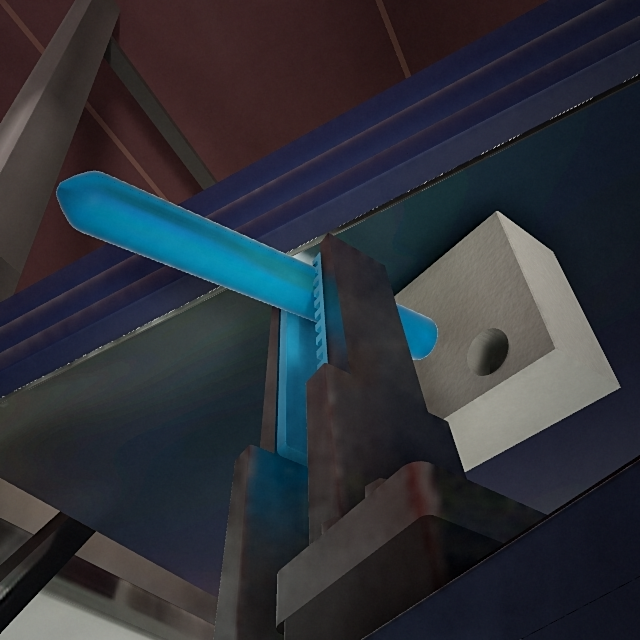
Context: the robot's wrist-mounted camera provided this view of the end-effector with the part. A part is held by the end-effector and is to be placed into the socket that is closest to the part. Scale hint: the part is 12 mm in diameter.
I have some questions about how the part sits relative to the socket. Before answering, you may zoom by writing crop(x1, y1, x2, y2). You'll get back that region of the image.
crop(350, 290, 530, 470)
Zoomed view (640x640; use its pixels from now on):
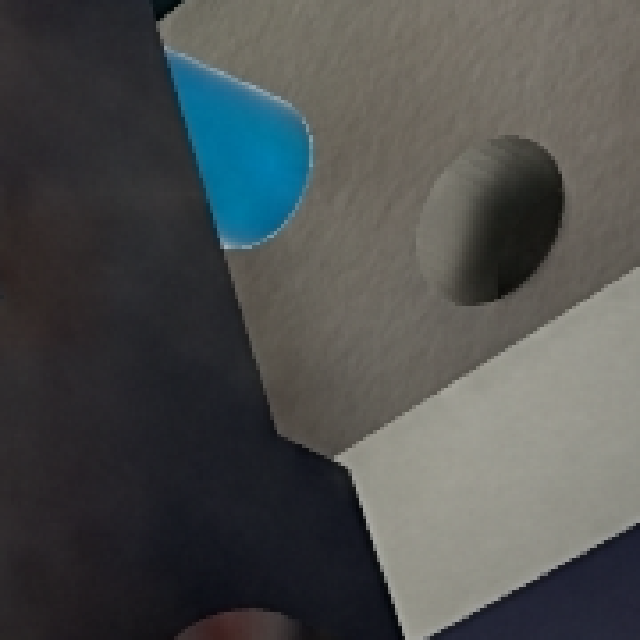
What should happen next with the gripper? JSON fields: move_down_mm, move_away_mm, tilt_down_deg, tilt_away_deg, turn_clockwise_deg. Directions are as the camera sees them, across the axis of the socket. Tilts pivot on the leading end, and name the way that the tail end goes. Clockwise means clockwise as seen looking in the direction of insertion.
{"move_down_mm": -5.3, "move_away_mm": -2.2, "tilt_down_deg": -4, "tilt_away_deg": 3, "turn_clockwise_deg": 0}
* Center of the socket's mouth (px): [487, 220]
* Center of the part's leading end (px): [255, 174]
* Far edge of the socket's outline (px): [430, 190]
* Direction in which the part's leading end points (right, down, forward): [0.79, 0.31, 0.53]
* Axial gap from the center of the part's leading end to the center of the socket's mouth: 21 mm
